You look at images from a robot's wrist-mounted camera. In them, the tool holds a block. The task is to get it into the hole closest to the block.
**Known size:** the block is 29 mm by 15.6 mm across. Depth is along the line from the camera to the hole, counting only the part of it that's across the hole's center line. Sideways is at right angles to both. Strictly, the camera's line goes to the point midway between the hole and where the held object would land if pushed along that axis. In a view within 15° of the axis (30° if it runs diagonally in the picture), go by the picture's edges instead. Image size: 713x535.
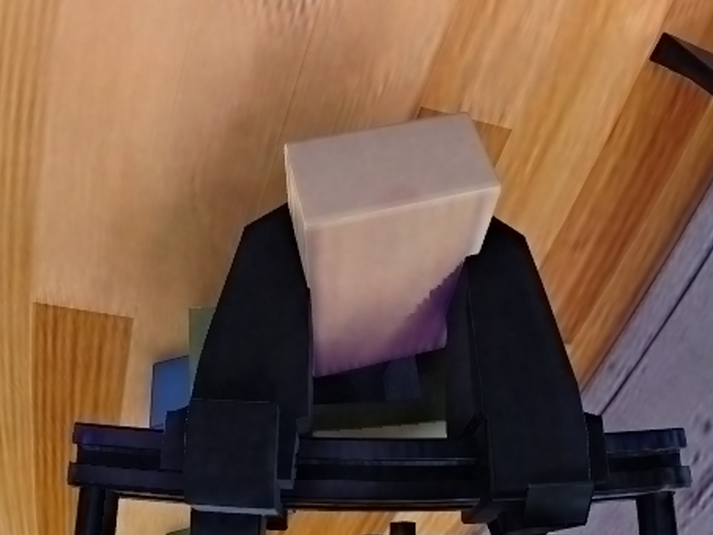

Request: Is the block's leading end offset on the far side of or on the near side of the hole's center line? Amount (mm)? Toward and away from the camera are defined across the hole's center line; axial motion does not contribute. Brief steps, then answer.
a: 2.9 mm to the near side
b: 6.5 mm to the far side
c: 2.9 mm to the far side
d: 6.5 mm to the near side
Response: Leading end at (371, 332), hole at (349, 365)
Gap along the axis ≈ 7.1 mm
Pushed straight in, it lands at (365, 343)
Its miss has a component of 27.1 px to the far side
Scale that way ≈ 4.15 px/mm
Offset = 27.1 / 4.15 = 6.5 mm
So: b

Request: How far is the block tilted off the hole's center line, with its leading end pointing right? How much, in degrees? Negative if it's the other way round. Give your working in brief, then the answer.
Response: Leading end at (371, 332)
50 mm back along its center line: (386, 202)
If it were straight, that would be at (427, 216)
The difference has a component of 43.7 px left
At about 6.46 px/mm, that's 43.7 / 6.46 = 6.8 mm
Its rear end leans asin(6.8 / 50) = 8° that way, so its leading end points right
So: 8

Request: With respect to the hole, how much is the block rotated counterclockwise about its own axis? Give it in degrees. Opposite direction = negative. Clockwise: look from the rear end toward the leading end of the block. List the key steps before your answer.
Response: Across its leading end, its midline runs from (305, 347) to (434, 317)
Matched to the hole, that would run from (304, 338) to (436, 325)
So it's rolled about 8° counterclockwise
So: 8

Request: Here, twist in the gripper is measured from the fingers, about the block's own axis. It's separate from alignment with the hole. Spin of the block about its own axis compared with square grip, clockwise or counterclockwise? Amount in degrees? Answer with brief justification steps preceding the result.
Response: Across its leading end, its midline runs from (305, 347) to (434, 317)
Square in the fingers, that would run from (304, 330) to (437, 333)
So it's rolled about 15° counterclockwise
So: 15° counterclockwise
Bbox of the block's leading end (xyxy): [298, 287, 445, 380]
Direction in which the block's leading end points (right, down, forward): [-0.05, 0.54, 0.84]
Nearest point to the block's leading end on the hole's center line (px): (354, 355)
